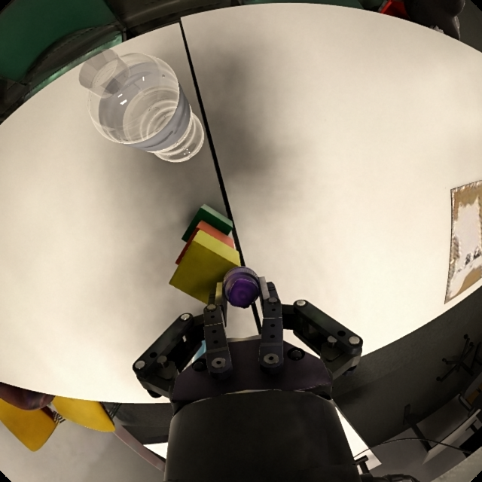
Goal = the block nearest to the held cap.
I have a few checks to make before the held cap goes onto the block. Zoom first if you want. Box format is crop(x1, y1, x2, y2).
crop(110, 150, 360, 400)
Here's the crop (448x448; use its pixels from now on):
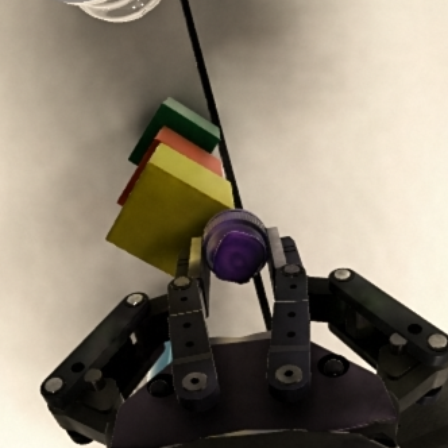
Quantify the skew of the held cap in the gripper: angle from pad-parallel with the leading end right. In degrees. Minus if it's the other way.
0
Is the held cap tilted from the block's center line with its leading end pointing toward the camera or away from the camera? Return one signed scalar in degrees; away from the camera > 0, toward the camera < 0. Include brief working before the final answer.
If it were straight, the held cap would be seen about 25° from end-on
It's seen about 20° from end-on
Its rear end leans 25 - 20 = 5° toward the camera, so its leading end points away from the camera
Answer: 5
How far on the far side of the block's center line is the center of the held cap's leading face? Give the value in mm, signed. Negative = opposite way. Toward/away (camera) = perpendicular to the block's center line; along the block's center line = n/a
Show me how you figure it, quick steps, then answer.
Leading end at [235, 238], block at [167, 226]
Gap along the axis ≈ 5.5 mm
Pushed straight on, it lands at [234, 234]
Its miss has a component of 3.1 px away from the camera
Scale that way ≈ 1.81 px/mm
Offset = 3.1 / 1.81 = 1.7 mm
Answer: 1.7
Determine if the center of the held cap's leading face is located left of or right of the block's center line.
Right
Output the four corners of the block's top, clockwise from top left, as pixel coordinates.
[148, 160], [235, 211], [186, 285], [104, 240]
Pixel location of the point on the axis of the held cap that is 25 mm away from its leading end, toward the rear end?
[236, 258]
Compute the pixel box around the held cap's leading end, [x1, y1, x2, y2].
[203, 208, 267, 267]
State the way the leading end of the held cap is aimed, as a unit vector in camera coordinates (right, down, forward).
[-0.02, -0.16, 0.99]
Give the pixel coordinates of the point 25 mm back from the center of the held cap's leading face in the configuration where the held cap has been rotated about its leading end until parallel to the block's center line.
[238, 262]
